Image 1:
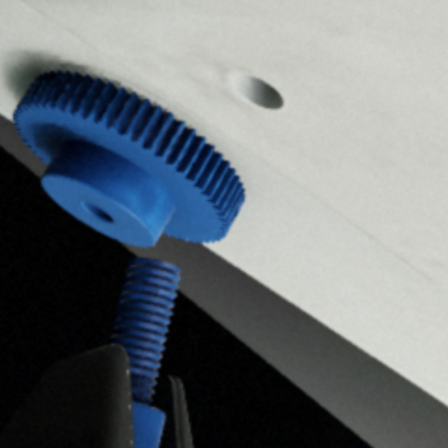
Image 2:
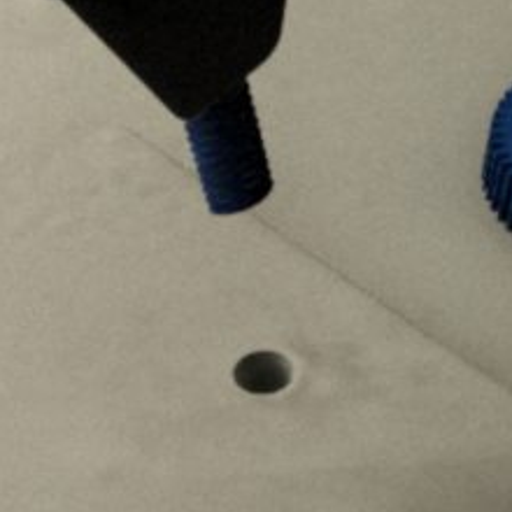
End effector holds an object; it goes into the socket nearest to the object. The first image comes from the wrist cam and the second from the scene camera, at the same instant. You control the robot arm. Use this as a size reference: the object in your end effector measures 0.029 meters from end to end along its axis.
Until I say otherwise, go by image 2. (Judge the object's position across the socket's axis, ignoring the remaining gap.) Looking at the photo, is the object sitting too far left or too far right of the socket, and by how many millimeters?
Too far left, 2.4 mm

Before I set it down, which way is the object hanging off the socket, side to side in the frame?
Left

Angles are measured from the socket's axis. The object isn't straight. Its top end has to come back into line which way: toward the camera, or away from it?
toward

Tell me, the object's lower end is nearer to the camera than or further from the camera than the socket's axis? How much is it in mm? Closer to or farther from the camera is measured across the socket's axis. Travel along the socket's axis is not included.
4.2 mm nearer

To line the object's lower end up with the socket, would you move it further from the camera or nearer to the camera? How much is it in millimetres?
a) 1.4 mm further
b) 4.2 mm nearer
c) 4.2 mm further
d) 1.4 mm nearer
c

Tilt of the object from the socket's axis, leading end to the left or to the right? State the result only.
right

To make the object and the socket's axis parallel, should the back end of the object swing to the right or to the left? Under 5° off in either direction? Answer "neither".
right
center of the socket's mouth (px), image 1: (257, 92)
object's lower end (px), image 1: (154, 266)
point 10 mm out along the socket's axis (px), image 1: (230, 142)
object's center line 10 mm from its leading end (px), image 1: (139, 332)
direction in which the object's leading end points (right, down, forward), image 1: [0.23, -0.95, 0.23]
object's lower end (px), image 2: (240, 196)
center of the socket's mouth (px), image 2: (264, 371)
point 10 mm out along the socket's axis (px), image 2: (263, 322)
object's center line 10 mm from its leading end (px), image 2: (219, 117)
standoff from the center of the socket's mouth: 34.6 mm
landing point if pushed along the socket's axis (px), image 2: (247, 392)
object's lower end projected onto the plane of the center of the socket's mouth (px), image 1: (259, 78)
